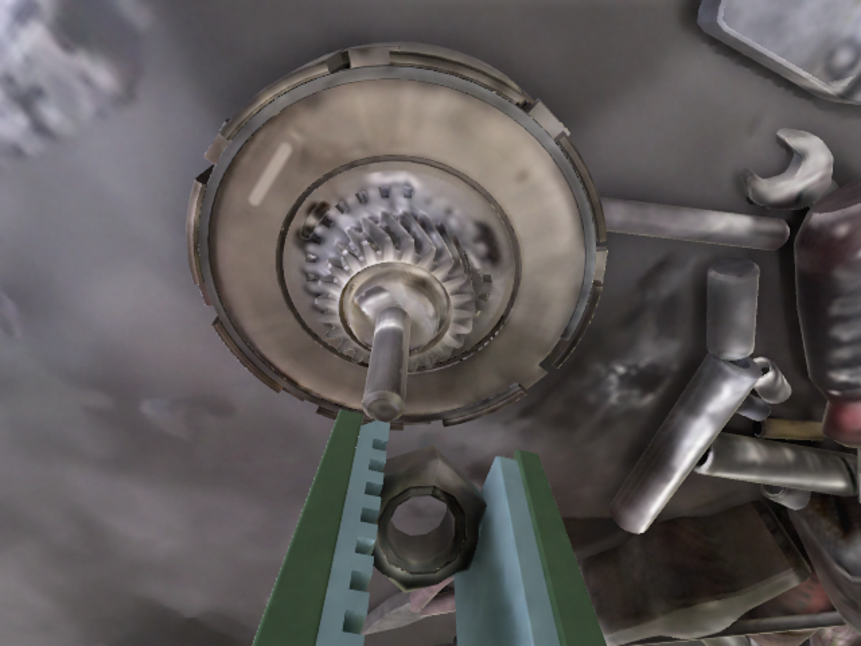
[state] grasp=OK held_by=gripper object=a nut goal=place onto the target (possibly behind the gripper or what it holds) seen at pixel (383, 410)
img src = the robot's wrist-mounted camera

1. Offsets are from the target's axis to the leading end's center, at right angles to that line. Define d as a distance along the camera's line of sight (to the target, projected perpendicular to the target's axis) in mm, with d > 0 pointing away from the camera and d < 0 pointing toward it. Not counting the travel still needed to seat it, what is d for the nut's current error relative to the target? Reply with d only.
-8.6
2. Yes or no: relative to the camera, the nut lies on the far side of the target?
No
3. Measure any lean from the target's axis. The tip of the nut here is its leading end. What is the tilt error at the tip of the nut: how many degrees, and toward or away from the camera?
32.3° away from the camera
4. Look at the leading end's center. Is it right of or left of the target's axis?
Right
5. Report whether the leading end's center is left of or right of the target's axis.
Right
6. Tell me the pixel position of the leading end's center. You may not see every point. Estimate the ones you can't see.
(417, 505)
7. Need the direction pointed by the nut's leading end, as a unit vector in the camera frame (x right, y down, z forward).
[-0.11, -0.03, 0.99]
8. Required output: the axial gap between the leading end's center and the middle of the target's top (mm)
29.2 mm
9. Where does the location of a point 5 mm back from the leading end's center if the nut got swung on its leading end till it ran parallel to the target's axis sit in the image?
(416, 535)
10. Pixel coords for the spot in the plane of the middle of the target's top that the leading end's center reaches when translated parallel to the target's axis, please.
(421, 382)
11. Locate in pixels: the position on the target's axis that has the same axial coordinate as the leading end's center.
(368, 536)
